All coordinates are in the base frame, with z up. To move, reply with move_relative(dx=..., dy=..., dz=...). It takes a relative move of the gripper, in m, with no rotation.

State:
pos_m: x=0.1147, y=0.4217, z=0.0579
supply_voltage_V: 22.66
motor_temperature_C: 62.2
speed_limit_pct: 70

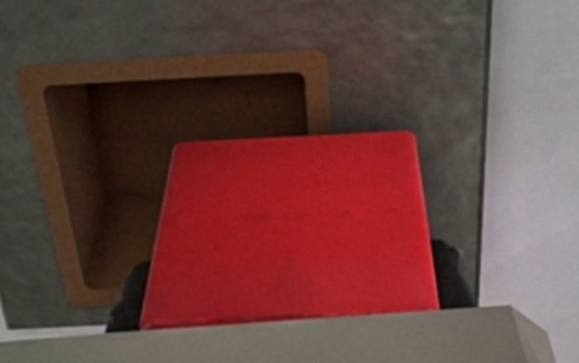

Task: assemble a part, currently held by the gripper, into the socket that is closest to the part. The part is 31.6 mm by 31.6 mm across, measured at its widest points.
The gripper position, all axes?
x=0.1147, y=0.4217, z=0.0579
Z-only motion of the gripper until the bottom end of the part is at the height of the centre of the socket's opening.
move_relative(dx=0.0000, dy=0.0000, dz=-0.0080)
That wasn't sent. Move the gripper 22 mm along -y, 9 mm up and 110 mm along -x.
move_relative(dx=-0.1100, dy=-0.0220, dz=0.0090)
